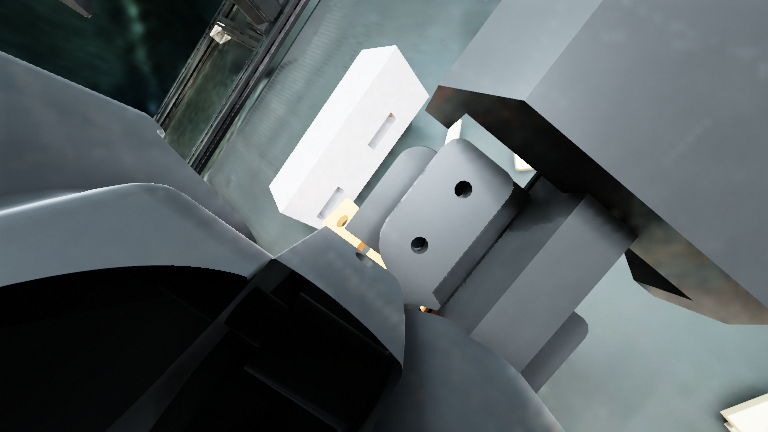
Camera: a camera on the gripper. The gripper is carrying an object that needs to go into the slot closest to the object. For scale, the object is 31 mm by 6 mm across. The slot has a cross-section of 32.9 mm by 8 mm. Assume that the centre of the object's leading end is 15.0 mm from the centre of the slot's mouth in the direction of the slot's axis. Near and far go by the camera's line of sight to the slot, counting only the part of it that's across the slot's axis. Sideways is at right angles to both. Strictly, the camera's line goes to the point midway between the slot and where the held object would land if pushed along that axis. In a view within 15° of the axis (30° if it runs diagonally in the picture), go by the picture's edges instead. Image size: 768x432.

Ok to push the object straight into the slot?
No. Roll the object 10 degrees anticlockwise, as seen from its back end. Then guide it straight in.
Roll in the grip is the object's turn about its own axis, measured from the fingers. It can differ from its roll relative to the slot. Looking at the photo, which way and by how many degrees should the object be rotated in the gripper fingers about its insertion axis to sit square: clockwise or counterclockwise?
counterclockwise, 9°
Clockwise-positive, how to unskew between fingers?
-9°
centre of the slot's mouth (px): [330, 203]
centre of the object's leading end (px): [336, 211]
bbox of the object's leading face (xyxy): [321, 197, 351, 226]
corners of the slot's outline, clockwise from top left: [338, 186], [344, 190], [323, 220], [316, 217]
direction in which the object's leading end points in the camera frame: [-0.50, -0.46, 0.73]
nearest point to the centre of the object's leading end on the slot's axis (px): [336, 211]
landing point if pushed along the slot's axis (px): [330, 204]
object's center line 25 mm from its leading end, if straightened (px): [349, 226]
